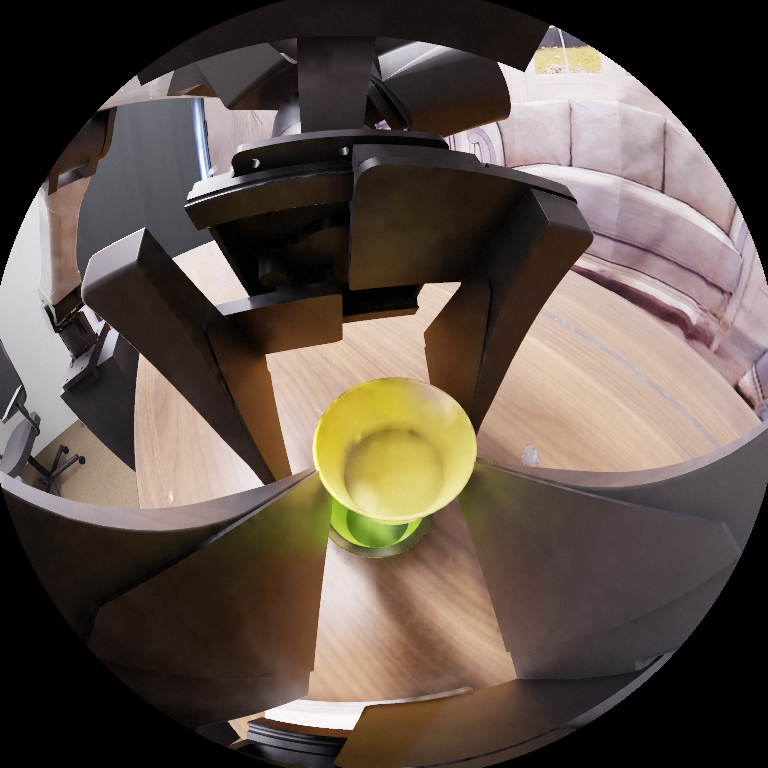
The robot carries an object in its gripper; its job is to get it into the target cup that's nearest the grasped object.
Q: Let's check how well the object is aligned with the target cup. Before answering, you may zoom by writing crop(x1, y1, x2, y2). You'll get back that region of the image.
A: crop(270, 410, 480, 620)
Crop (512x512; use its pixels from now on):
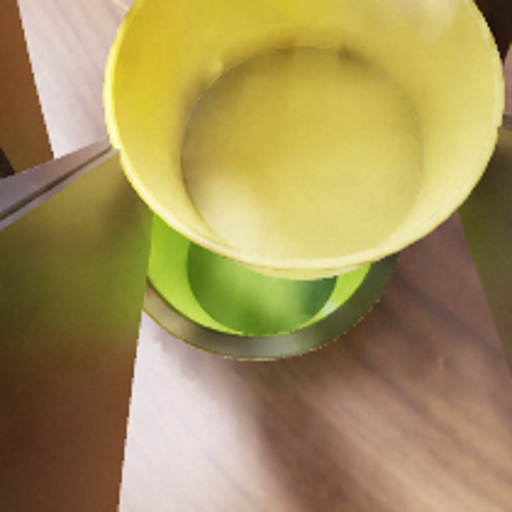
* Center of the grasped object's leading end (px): (302, 153)
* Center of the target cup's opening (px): (256, 215)
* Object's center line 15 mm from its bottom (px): (303, 114)
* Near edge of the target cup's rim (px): (259, 335)
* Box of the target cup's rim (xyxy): [133, 108, 380, 335]
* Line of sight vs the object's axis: 22°
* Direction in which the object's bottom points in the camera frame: [0.02, 0.66, 0.75]
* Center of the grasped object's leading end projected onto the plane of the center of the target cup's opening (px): (300, 202)
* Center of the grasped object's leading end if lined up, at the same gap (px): (250, 168)
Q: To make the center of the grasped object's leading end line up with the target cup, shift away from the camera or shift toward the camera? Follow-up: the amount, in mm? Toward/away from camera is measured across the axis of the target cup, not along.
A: 2 mm toward
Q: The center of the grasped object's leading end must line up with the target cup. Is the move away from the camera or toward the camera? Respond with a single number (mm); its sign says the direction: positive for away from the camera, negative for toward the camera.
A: -2
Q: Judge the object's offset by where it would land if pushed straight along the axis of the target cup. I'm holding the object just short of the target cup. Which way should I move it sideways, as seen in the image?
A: Left.
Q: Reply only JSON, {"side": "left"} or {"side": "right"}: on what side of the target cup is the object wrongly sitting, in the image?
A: {"side": "right"}
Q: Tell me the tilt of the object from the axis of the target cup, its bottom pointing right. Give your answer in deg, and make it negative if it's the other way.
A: +1
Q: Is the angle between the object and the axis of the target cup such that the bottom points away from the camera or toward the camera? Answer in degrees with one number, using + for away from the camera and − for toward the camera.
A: +3
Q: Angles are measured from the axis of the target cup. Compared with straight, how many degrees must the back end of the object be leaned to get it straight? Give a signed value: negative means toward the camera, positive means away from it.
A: +3°
